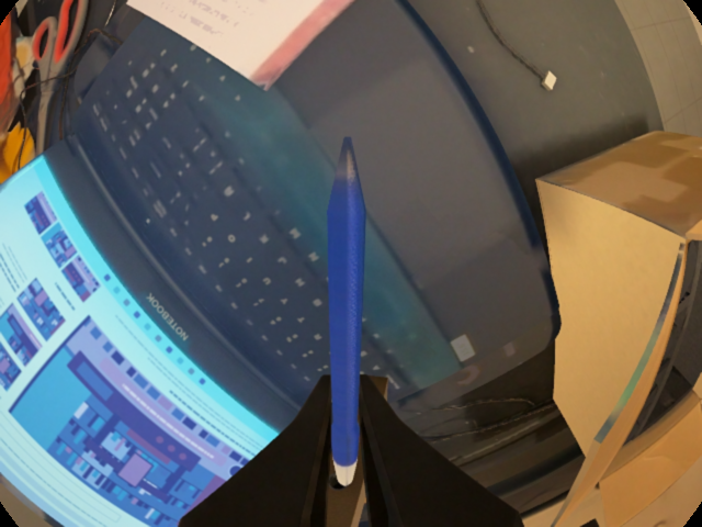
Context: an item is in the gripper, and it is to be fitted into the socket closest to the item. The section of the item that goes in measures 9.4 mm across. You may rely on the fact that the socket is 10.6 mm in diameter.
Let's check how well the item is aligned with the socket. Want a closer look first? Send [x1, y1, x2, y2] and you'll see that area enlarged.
[290, 417, 400, 527]
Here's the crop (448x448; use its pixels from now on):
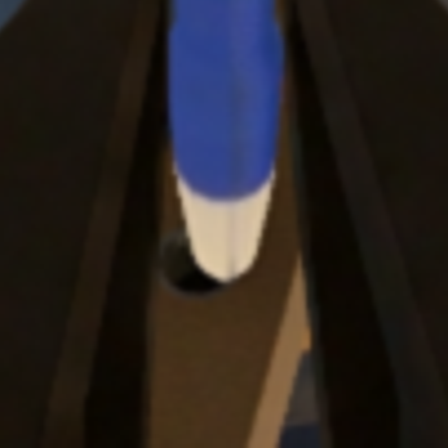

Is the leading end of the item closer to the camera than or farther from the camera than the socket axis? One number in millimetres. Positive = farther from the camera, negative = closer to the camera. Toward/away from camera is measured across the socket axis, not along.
-2.5

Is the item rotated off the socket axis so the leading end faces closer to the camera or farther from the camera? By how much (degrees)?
1 degree farther

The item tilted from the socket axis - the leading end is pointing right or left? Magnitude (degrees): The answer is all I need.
4 degrees left

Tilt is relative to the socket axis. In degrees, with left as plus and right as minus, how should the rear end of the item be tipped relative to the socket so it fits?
+4°

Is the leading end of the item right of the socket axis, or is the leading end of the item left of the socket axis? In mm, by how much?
3.4 mm right

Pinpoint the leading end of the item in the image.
(224, 272)

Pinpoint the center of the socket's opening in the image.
(197, 261)

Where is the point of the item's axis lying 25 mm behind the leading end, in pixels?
(224, 197)

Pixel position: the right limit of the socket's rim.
(235, 255)

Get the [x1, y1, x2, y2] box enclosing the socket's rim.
[159, 230, 235, 293]

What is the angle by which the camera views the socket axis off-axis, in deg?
24

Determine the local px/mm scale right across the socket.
7.2

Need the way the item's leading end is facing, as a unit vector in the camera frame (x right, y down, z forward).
[-0.01, 0.92, 0.40]

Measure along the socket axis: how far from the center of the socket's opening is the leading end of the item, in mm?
0.3 mm

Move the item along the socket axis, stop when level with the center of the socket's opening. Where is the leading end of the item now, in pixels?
(224, 272)

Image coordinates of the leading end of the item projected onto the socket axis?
(197, 261)
